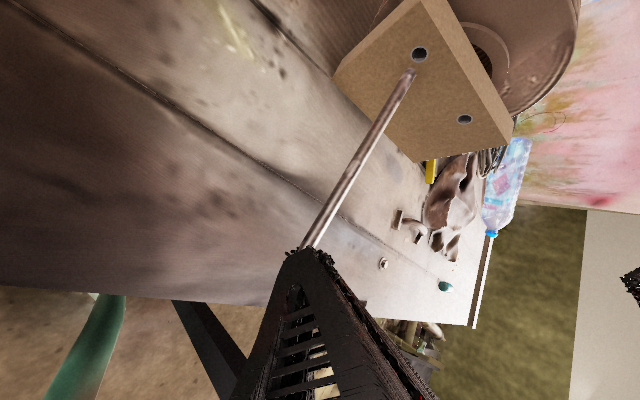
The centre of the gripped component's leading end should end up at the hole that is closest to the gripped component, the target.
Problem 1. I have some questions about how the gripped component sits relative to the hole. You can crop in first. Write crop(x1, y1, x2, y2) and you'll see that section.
crop(360, 0, 470, 110)
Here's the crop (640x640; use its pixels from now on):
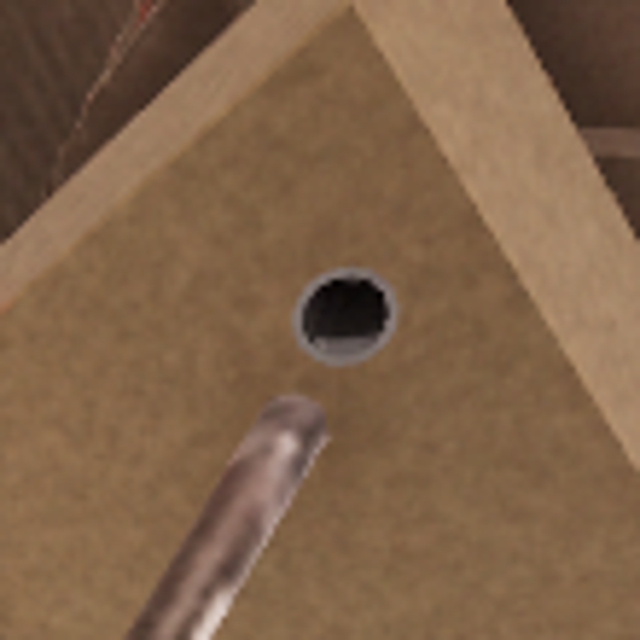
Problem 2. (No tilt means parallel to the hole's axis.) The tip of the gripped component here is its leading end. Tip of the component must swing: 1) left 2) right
1
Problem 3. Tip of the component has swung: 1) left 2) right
2
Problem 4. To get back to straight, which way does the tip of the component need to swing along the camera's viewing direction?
Away from the camera
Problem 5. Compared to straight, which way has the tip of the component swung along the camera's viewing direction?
Toward the camera
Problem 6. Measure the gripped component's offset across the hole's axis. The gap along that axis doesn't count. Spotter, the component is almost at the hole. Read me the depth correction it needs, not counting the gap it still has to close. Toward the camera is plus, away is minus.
-3.6 mm
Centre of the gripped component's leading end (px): (292, 426)
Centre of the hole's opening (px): (344, 317)
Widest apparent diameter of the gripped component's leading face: 72 px
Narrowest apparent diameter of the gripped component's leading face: 63 px
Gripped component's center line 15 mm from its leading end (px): (222, 544)
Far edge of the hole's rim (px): (328, 355)
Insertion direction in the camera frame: [0.41, -0.87, 0.27]
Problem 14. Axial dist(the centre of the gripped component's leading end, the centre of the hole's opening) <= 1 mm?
No
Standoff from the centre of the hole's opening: 20.0 mm
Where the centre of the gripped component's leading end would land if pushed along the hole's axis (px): (352, 280)
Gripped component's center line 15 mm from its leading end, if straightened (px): (243, 544)
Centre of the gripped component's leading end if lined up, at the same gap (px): (285, 460)
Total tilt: 8°
